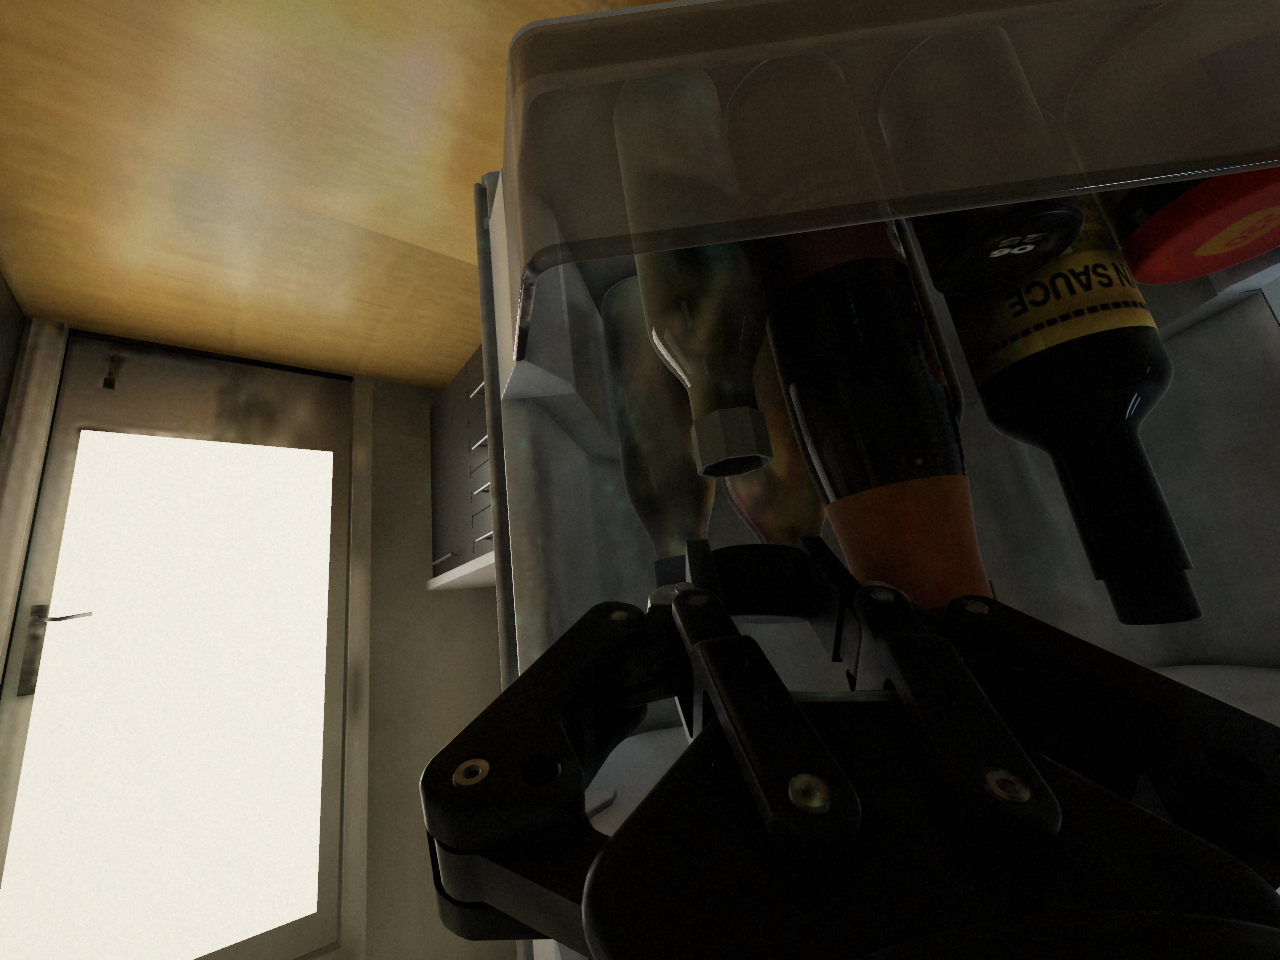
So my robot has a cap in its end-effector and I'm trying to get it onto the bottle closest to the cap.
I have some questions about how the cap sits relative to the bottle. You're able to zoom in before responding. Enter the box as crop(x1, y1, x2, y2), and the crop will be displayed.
crop(620, 420, 900, 700)
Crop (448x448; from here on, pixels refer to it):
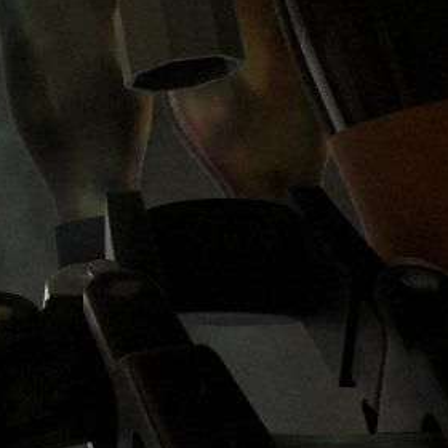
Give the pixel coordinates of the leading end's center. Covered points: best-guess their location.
(219, 214)
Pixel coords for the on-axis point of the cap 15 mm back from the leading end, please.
(223, 293)
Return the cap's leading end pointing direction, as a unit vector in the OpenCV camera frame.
[0.03, -0.94, 0.34]
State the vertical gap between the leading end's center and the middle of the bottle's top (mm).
30.0
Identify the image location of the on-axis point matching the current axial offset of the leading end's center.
(211, 217)
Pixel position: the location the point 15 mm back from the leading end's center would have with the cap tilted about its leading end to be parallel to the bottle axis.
(235, 292)
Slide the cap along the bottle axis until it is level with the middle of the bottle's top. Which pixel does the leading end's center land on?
(190, 69)
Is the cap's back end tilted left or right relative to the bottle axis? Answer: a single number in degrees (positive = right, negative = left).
-9
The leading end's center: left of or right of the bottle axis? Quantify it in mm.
1.6 mm right
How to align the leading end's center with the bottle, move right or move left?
Left
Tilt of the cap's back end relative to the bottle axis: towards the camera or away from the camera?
Towards
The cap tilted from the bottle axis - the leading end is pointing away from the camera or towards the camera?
Away
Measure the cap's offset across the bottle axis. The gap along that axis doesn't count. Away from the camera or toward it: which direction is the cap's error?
Toward the camera.
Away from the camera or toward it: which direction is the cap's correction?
Away from the camera.
